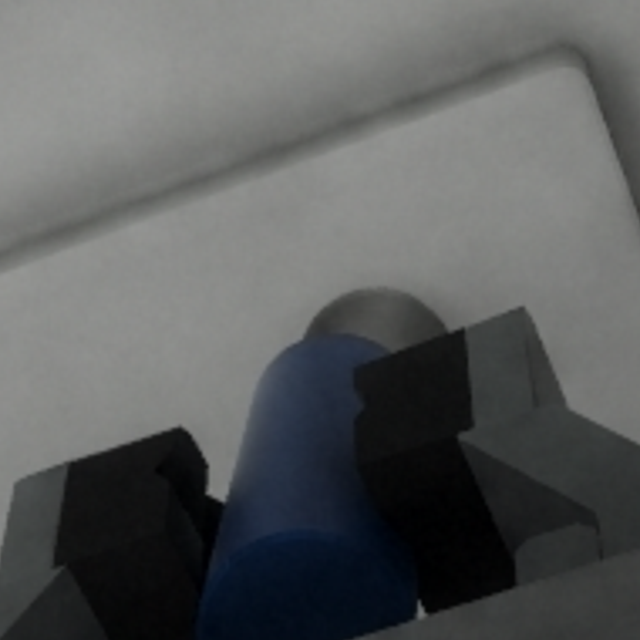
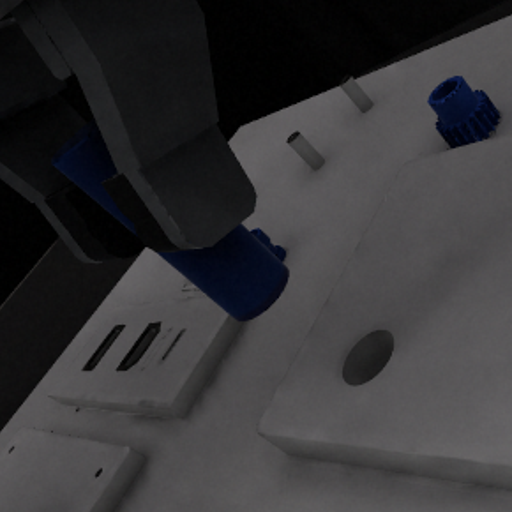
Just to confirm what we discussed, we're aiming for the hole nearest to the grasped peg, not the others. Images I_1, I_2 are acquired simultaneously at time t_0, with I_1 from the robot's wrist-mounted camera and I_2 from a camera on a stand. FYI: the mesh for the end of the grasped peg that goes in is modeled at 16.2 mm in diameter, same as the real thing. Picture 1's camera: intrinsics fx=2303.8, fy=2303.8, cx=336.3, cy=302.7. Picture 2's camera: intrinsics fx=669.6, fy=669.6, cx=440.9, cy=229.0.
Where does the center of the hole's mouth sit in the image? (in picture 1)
(377,363)
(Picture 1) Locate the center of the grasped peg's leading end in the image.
(337,413)
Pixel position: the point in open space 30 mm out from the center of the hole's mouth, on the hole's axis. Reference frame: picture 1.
(367,451)
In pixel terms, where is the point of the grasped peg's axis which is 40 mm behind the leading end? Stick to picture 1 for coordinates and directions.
(311,584)
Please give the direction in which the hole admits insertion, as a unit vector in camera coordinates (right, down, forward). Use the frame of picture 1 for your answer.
[0.05, -0.26, 0.96]
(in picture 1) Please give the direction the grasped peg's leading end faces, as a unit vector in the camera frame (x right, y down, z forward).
[0.05, -0.28, 0.96]
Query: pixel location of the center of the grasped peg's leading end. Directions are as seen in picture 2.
(262,294)
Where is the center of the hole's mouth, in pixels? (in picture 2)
(367,356)
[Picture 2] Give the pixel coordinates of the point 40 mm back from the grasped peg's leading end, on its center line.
(124,168)
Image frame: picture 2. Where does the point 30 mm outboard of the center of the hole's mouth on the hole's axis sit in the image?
(289,286)
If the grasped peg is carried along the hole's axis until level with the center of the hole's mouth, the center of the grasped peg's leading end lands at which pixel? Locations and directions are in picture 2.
(359,376)
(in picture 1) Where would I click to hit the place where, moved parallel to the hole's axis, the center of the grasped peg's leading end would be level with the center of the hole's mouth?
(353,315)
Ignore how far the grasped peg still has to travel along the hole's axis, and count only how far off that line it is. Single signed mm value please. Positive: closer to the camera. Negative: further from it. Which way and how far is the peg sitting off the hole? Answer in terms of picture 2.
3
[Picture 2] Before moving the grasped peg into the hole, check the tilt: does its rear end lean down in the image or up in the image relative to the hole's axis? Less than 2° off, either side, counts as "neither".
neither
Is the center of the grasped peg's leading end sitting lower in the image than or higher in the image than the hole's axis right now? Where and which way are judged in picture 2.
lower
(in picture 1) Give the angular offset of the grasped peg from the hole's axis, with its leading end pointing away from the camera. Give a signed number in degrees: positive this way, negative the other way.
-1
